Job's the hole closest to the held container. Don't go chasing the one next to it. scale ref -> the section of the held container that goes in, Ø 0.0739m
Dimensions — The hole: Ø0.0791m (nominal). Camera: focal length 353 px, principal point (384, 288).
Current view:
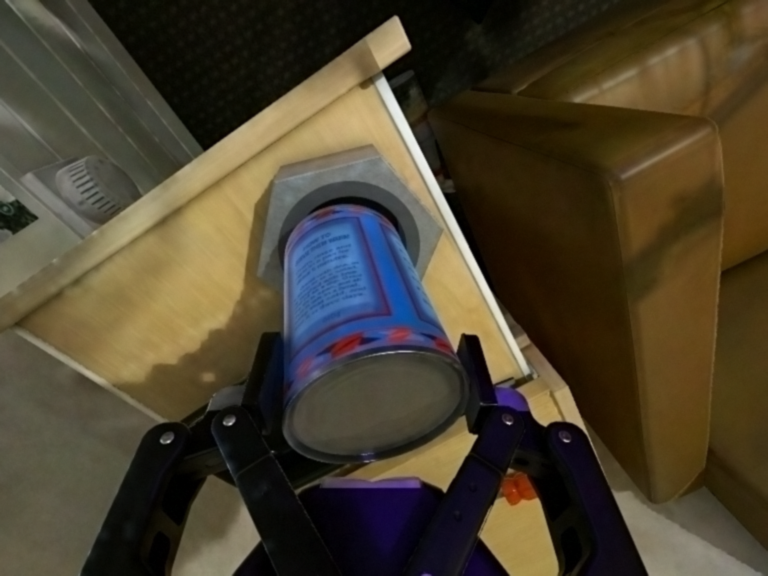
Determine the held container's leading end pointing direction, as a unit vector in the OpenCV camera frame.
[-0.21, -0.62, 0.76]
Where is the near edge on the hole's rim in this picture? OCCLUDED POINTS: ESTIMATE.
(342, 196)
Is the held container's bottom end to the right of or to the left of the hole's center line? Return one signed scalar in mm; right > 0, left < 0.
-4.8
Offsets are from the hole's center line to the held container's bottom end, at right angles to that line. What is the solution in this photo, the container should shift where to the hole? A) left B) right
B
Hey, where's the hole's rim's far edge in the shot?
(358, 299)
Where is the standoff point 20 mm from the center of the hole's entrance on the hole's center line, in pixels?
(353, 265)
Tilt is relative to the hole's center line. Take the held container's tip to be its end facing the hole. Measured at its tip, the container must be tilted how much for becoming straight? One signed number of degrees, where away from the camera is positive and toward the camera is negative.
+8°
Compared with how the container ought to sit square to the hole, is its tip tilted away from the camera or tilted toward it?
Toward it
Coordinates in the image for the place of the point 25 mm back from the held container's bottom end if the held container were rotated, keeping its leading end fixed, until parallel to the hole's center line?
(347, 276)
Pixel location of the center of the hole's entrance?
(351, 252)
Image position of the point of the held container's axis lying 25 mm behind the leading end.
(350, 281)
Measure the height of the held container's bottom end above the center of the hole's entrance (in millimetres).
21.5
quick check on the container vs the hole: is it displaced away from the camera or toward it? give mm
toward the camera, 7.2 mm
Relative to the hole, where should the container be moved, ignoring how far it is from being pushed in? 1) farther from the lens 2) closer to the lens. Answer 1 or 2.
1
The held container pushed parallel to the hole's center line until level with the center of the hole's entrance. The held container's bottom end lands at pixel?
(342, 243)
